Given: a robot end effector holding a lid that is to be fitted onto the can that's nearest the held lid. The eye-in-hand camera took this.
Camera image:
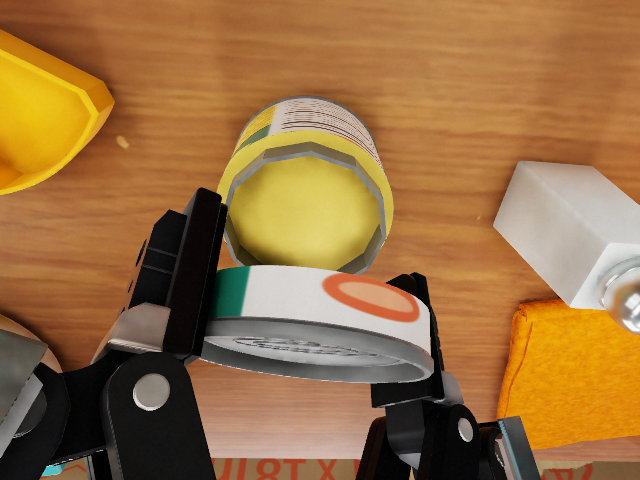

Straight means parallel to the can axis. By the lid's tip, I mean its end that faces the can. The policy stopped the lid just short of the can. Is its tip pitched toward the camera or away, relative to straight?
Its tip is pitched toward the camera.

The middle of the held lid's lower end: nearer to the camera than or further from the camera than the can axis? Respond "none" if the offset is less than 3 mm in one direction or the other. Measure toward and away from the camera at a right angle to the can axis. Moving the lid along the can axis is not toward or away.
Further

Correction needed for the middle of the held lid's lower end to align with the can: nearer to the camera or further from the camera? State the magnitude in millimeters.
Nearer, 4.6 mm

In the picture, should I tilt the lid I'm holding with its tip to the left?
Yes

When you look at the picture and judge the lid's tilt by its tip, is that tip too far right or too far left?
The tip is too far right.
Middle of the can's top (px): [304, 230]
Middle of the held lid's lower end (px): [308, 310]
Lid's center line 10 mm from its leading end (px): [304, 348]
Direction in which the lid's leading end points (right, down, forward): [0.10, -0.89, 0.44]
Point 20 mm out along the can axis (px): [302, 267]
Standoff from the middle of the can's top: 32.8 mm
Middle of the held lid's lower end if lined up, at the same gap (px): [301, 297]
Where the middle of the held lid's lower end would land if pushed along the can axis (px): [309, 242]
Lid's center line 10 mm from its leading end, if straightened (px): [308, 339]
